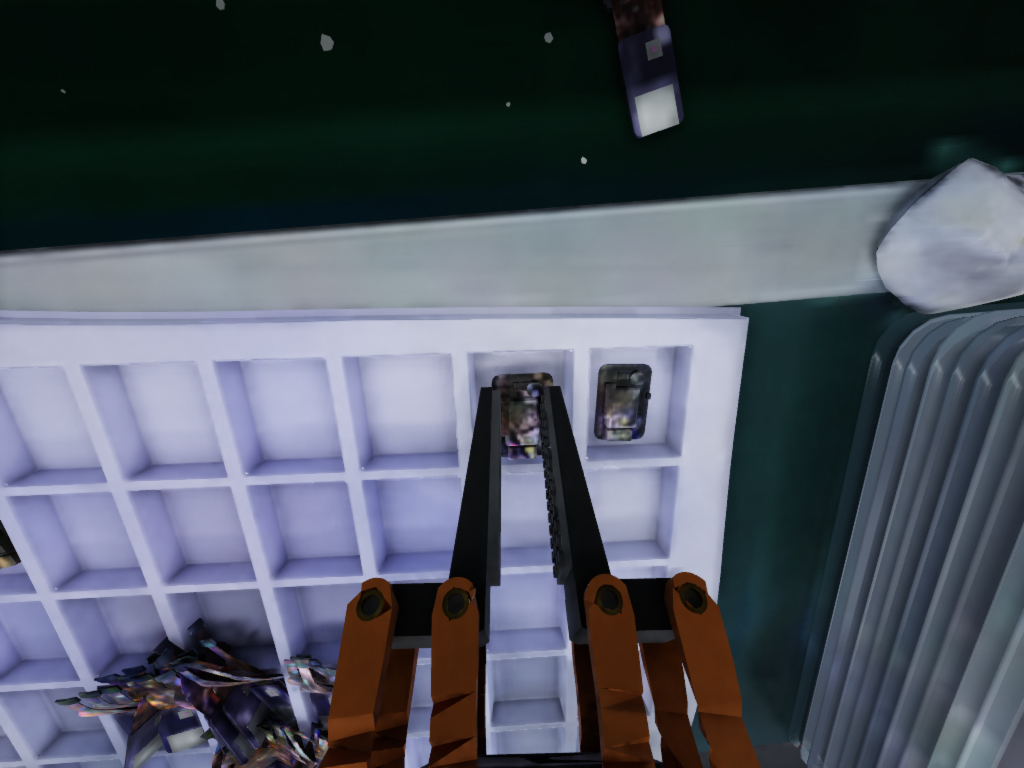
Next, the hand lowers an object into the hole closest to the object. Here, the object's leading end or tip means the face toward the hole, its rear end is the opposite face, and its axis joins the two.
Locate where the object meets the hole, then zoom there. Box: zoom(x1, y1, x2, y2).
zoom(360, 270, 600, 510)
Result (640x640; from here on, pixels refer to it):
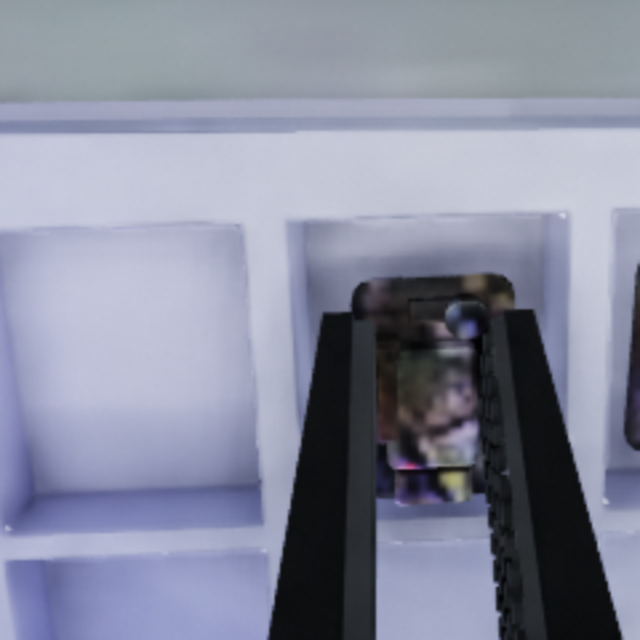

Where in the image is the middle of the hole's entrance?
(432, 373)

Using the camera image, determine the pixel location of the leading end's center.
(435, 388)

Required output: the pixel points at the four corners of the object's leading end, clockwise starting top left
(349, 278), (514, 270), (514, 488), (363, 497)

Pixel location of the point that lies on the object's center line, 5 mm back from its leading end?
(437, 401)

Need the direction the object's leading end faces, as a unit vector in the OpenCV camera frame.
[-0.04, -0.33, 0.94]

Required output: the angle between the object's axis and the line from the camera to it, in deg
25.2°

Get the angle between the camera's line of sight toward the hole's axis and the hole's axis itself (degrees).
19.9°

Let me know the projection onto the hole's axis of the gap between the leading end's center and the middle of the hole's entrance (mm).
7 mm

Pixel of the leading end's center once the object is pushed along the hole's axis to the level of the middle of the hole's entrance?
(432, 374)

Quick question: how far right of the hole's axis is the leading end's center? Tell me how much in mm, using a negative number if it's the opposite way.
0

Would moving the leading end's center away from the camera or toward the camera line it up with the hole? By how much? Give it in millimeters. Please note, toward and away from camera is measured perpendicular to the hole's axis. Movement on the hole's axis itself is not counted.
0 mm

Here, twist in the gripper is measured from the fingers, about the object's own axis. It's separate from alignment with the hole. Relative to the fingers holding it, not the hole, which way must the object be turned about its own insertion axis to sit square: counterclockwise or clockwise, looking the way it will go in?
Clockwise

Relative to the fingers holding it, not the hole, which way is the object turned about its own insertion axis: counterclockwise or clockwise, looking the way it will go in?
Counterclockwise

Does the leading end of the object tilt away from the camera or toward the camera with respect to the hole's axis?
Toward

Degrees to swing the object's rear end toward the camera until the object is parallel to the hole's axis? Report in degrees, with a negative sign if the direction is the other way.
4.4
